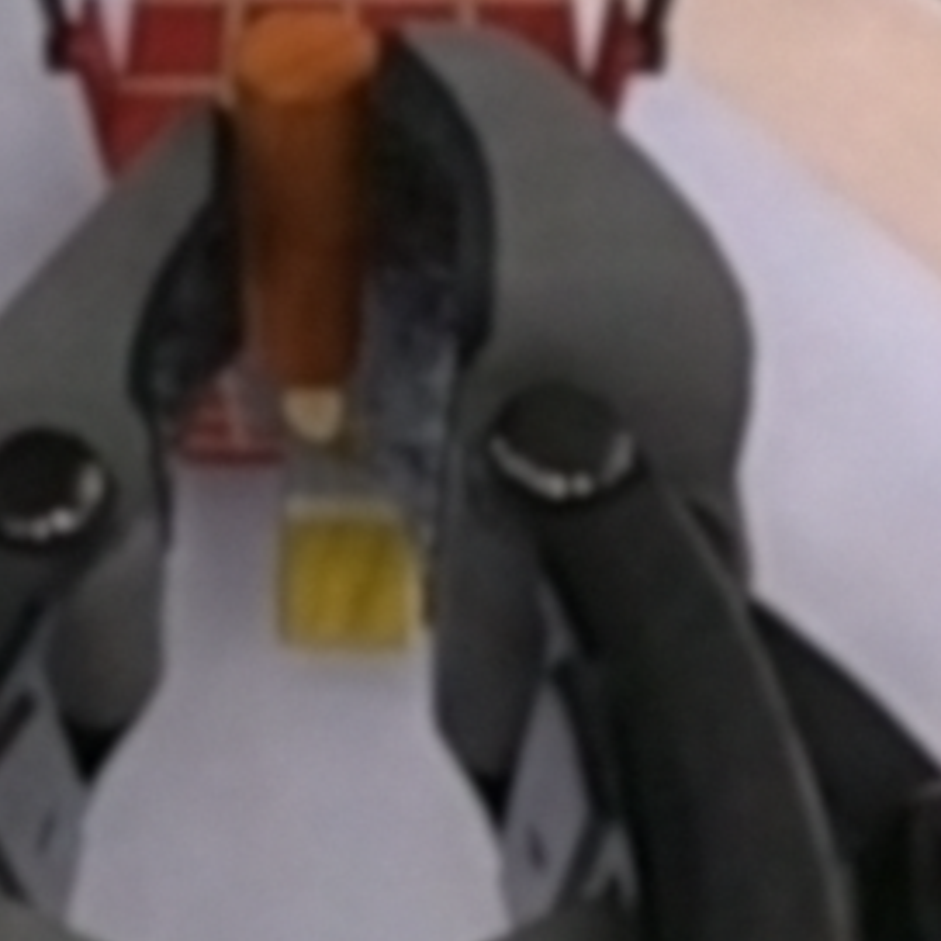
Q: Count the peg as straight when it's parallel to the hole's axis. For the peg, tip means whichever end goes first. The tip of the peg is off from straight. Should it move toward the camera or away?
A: away
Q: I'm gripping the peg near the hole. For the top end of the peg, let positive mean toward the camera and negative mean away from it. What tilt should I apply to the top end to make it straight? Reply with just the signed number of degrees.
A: 11
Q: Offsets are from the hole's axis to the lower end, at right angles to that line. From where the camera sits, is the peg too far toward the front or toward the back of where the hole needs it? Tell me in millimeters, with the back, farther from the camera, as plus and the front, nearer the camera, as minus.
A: -6.5 mm
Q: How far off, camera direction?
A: 6.5 mm too close to the camera.
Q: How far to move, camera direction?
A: 6.5 mm away from the camera.
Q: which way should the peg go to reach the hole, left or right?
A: right
